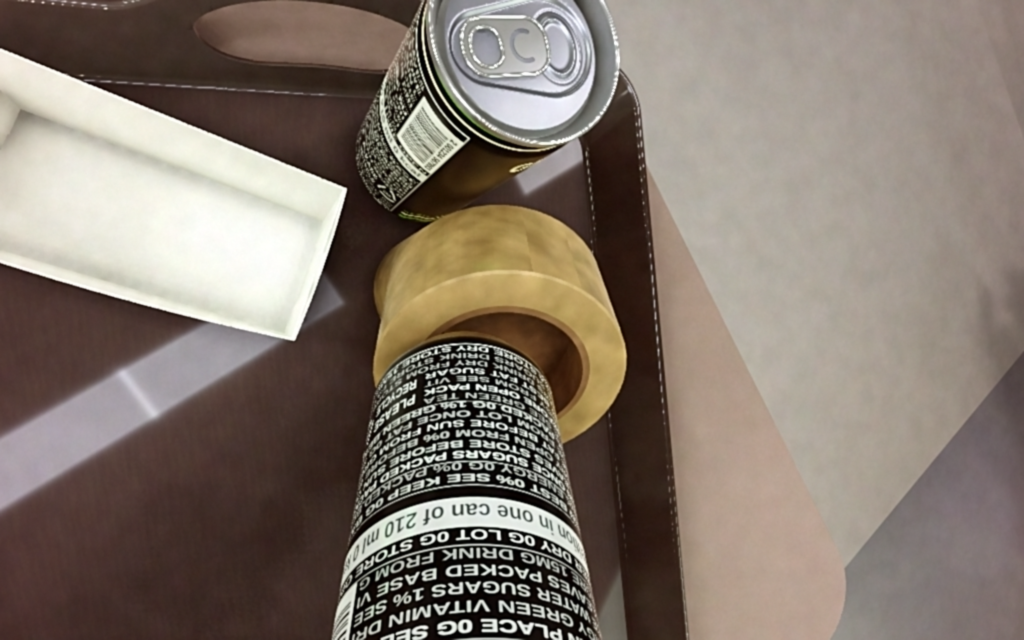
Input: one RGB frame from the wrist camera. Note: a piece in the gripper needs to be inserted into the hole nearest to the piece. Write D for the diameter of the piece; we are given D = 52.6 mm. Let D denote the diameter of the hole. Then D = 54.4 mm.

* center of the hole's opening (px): (501, 377)
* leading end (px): (463, 386)
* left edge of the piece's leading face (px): (392, 390)
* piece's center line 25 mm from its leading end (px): (464, 446)
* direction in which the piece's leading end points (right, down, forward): [-0.08, -0.57, 0.82]
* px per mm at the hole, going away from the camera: 2.2
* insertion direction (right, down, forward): [-0.07, -0.60, 0.79]
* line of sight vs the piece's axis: 41 degrees
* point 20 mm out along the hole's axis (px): (505, 422)
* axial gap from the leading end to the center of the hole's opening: 10.2 mm
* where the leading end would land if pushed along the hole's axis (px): (463, 364)

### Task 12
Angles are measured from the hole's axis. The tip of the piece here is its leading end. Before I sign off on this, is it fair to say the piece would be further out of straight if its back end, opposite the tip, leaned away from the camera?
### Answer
No

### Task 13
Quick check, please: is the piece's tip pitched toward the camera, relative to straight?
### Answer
No

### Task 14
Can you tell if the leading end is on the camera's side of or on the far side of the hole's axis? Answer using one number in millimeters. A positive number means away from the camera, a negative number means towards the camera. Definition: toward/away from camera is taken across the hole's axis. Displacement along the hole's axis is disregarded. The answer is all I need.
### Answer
-6.8
